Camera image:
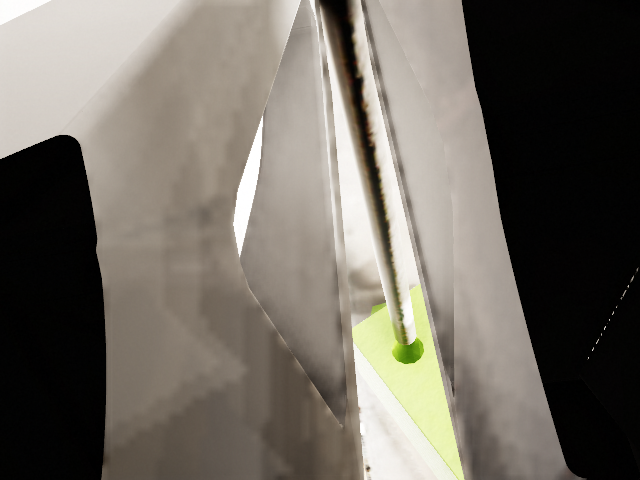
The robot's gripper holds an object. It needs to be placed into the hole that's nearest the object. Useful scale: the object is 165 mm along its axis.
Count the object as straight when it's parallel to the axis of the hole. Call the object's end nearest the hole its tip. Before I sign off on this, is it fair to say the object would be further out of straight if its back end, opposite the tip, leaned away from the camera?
No

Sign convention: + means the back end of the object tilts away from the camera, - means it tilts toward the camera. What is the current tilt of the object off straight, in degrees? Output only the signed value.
-6

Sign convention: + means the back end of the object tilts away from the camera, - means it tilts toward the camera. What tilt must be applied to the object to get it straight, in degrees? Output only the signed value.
+6

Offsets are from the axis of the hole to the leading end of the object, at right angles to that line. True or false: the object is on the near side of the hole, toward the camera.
False
